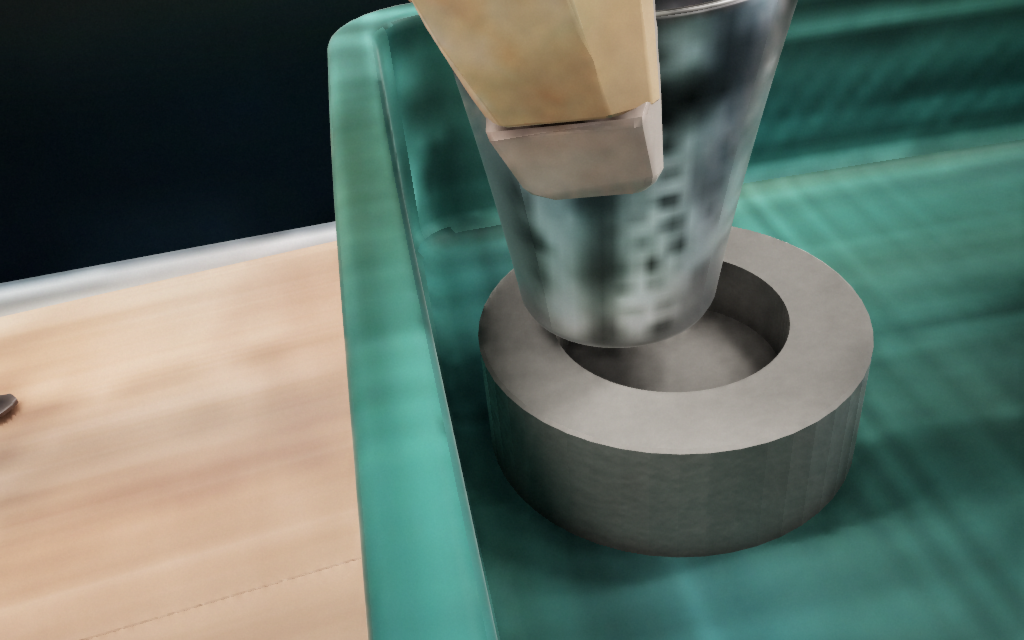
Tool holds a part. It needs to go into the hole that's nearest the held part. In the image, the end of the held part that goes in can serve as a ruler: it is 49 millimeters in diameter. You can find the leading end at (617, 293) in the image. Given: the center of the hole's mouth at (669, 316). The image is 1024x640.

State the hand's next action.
Move the part 12.0 mm to the right and 2.7 mm toward the viewer. Then push it straight in.
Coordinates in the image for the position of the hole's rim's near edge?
(672, 392)
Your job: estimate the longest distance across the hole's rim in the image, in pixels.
236 px
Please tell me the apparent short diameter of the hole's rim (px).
138 px
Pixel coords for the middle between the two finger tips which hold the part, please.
(650, 126)
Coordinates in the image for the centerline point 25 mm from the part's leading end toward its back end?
(615, 199)
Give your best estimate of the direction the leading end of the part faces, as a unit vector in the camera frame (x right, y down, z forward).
[0.08, 0.80, 0.60]
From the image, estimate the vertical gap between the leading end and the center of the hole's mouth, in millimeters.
4.6 mm
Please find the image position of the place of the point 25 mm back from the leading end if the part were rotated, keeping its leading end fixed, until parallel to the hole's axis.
(615, 199)
